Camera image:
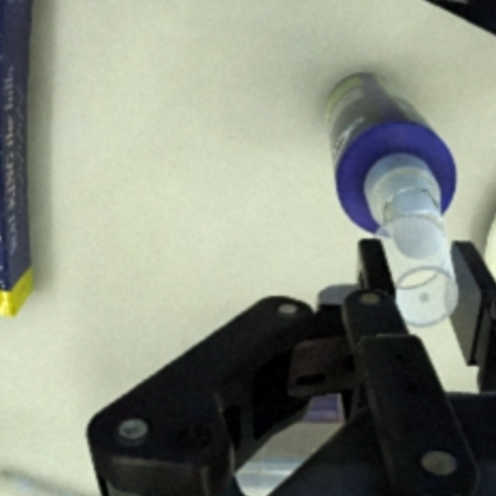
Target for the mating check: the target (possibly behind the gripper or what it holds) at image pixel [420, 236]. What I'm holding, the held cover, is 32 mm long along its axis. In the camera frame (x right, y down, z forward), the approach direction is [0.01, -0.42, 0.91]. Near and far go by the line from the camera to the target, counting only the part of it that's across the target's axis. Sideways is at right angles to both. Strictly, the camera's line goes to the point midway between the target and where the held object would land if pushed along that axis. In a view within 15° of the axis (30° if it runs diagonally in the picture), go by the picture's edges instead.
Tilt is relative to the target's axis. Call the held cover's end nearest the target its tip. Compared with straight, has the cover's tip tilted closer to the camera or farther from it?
Farther from the camera.
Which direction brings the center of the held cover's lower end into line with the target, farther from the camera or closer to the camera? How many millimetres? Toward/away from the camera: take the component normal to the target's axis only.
Closer, 1.5 mm
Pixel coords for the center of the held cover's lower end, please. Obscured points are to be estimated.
[408, 252]
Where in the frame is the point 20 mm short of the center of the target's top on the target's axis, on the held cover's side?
[432, 265]
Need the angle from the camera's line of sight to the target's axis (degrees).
27.2°
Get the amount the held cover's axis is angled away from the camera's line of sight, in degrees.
24.7°
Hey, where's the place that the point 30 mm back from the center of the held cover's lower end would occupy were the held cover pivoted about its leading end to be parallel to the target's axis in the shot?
[425, 301]
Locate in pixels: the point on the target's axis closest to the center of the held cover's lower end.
[423, 242]
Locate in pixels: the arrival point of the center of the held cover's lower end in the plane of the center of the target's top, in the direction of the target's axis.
[406, 246]
